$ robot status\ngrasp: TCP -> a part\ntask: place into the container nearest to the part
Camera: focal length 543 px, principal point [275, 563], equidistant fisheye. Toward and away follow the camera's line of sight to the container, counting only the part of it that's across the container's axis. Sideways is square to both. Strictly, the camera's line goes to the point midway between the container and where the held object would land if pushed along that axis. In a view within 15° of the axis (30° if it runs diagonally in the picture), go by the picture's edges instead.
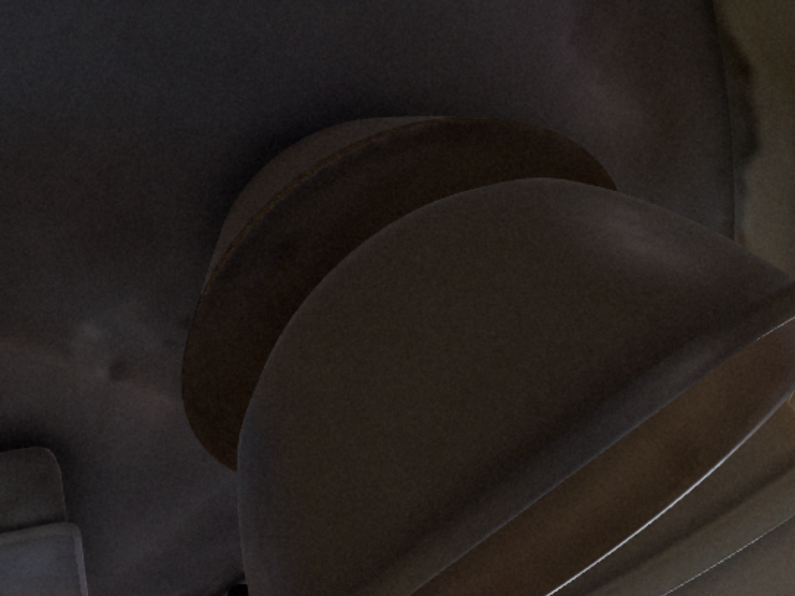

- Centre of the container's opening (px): [428, 342]
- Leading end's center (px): [438, 361]
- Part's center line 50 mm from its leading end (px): [563, 528]
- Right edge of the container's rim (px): [619, 227]
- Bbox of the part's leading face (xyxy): [248, 182, 589, 488]
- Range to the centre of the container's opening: 15.3 cm
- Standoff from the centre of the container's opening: 13.2 mm
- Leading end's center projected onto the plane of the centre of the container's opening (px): [413, 325]
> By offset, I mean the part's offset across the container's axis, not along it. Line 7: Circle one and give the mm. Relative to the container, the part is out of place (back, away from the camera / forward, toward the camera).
Forward, toward the camera, 10.4 mm
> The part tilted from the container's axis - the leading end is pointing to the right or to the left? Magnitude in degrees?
Left, 6.1 degrees
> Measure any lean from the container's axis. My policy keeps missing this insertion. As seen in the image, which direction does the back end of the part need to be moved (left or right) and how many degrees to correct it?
Left, 6.1 degrees
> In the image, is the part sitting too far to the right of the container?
No
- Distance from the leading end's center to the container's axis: 10.4 mm
